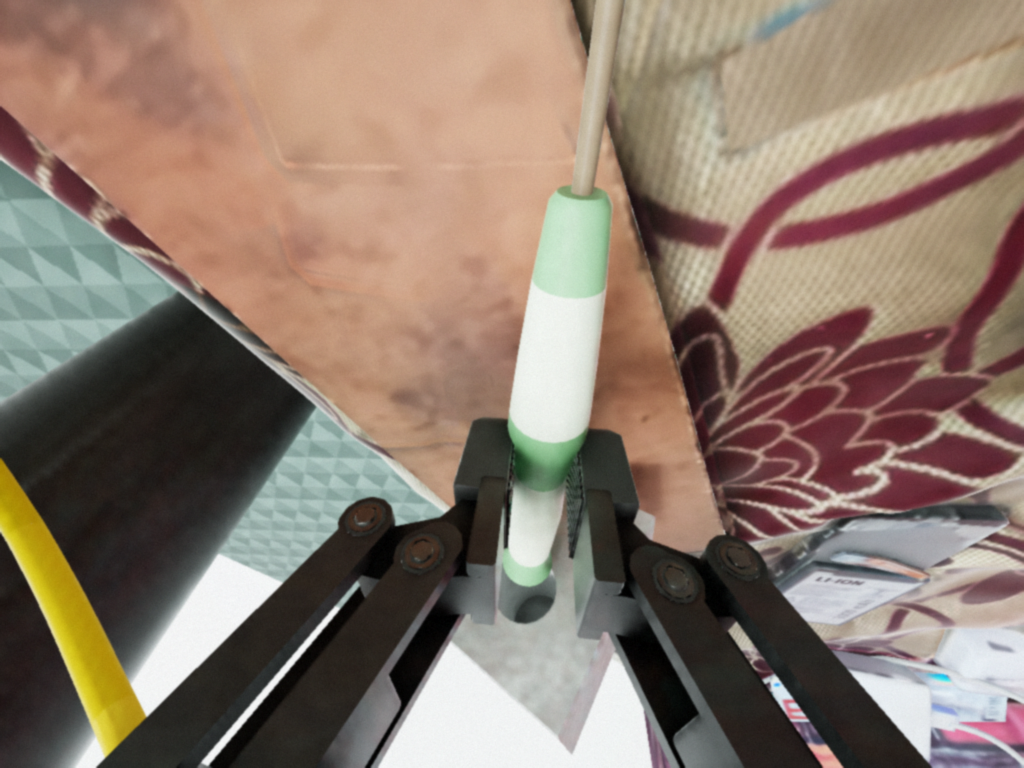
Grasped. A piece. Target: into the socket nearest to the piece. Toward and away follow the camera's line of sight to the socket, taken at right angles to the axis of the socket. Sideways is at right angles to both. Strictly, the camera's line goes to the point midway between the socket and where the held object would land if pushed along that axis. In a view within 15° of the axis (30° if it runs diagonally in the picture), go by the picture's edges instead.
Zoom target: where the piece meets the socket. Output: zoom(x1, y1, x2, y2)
zoom(430, 460, 640, 670)
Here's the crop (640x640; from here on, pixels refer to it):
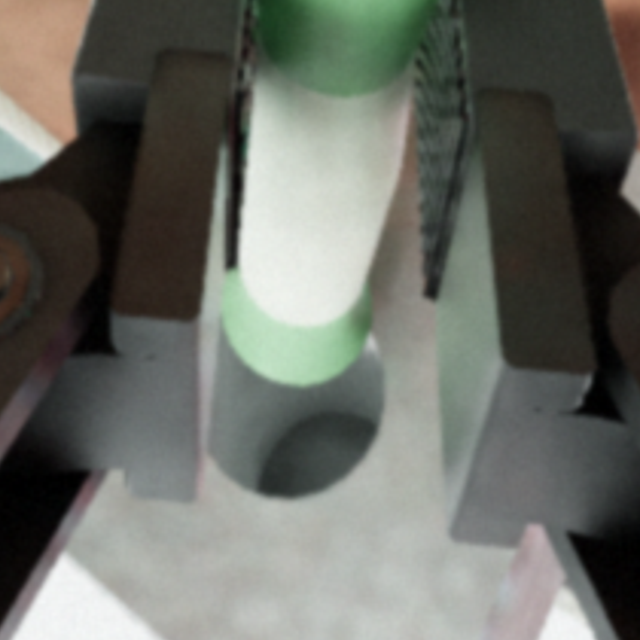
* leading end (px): (295, 310)
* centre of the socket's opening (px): (288, 387)
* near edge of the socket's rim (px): (327, 489)
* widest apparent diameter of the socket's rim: 212 px
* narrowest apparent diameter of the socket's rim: 191 px
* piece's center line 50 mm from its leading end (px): (338, 25)
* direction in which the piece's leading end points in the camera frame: [-0.03, 0.73, 0.69]
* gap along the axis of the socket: 3 mm
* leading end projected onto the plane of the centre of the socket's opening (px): (300, 322)
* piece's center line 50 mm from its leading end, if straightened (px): (182, 6)
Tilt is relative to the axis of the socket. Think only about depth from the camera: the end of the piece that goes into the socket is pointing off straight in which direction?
Away from the camera
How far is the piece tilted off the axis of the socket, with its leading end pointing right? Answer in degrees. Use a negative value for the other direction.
-10.7
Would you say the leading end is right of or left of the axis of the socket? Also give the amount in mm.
right, 3 mm
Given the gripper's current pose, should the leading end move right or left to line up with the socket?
left
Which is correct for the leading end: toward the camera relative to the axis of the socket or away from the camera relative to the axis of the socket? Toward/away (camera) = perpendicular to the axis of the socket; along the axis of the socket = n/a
away
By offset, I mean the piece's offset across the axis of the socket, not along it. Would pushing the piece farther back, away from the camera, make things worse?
Yes
